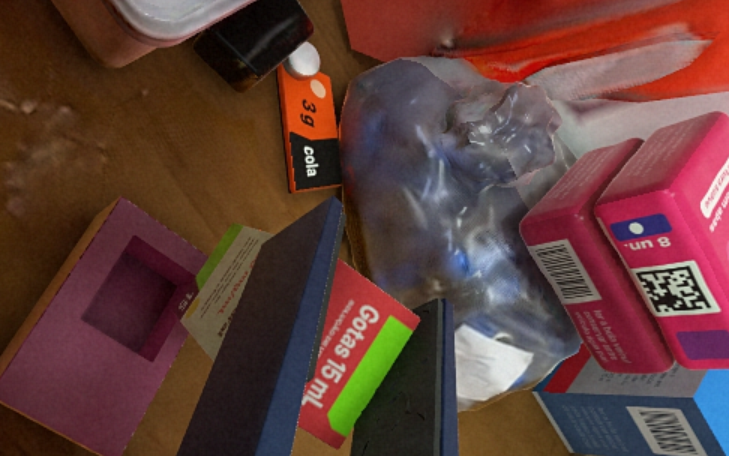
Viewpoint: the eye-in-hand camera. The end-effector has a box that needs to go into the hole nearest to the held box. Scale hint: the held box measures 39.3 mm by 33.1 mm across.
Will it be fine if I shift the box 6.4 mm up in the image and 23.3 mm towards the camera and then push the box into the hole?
Not yet. Tilt the box's rear end 13° up in the image and 14° away from the camera, pivoting on its leading end. Then make that move, and slide it straight in.
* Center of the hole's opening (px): (143, 298)
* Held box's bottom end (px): (238, 290)
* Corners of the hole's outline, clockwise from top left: (133, 234), (200, 279), (152, 363), (79, 318)
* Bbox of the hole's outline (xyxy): [79, 234, 200, 363]
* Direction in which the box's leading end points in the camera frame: [-0.32, -0.10, 0.94]
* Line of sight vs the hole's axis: 18°
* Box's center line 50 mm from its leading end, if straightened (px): (309, 273)
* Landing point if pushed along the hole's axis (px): (199, 299)
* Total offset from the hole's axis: 24.2 mm
